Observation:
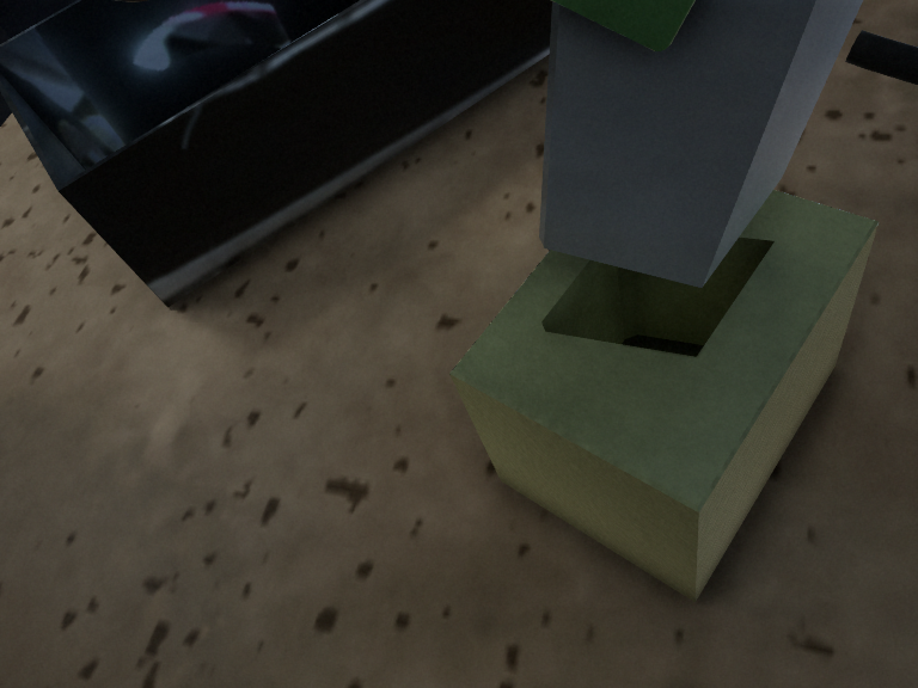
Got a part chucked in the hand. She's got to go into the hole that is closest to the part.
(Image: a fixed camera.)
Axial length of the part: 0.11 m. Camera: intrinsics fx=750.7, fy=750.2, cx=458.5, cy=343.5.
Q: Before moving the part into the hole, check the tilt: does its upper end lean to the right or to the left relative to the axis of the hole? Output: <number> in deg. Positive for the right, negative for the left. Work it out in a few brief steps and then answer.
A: Leading end at [660, 209]
30 mm back along its center line: [697, 68]
If it were straight, that would be at [654, 62]
The difference has a component of 43.1 px to the right
At about 7.51 px/mm, that's 43.1 / 7.51 = 5.7 mm
Its upper end leans asin(5.7 / 30) = 11° that way, so its leading end points to the left
=> 11
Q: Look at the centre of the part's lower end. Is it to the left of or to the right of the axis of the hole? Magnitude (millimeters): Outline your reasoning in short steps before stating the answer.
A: Leading end at [660, 209], hole at [655, 284]
Gap along the axis ≈ 16.6 mm
Pushed straight in, it lands at [662, 270]
Its miss has a component of 7.9 px to the right
Scale that way ≈ 5.47 px/mm
Offset = 7.9 / 5.47 = 1.4 mm
=> Right, 1.4 mm
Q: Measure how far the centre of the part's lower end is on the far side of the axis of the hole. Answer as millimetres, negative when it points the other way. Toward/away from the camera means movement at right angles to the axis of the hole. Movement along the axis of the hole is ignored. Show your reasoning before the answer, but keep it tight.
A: Leading end at [660, 209], hole at [655, 284]
Gap along the axis ≈ 16.6 mm
Pushed straight in, it lands at [662, 270]
Its miss has a component of 14.0 px further from the camera
Scale that way ≈ 4.14 px/mm
Offset = 14.0 / 4.14 = 3.4 mm
=> 3.4
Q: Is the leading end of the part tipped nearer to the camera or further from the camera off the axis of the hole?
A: Further
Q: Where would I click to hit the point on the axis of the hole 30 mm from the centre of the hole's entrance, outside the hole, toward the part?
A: [649, 166]
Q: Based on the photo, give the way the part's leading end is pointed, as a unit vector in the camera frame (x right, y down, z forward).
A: [0.06, 0.50, 0.87]
